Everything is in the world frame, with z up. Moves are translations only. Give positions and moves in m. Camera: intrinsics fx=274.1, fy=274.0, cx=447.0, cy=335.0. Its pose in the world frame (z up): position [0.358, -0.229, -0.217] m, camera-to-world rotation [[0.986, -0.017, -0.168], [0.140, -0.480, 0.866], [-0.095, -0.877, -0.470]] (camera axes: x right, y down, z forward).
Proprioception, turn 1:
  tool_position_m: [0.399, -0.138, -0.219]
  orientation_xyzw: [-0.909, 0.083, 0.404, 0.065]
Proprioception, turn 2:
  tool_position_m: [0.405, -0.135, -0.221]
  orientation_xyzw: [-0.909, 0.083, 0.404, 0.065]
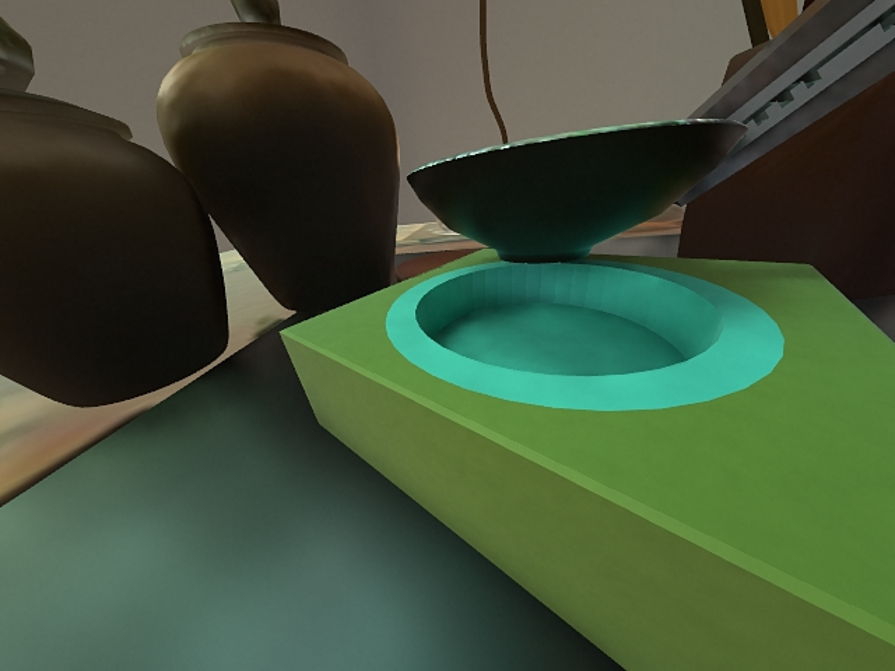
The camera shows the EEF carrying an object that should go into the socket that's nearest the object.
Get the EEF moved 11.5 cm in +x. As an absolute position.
[0.520, -0.135, -0.221]

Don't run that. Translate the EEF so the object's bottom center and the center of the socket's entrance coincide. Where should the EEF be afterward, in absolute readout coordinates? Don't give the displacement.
[0.403, -0.159, -0.227]
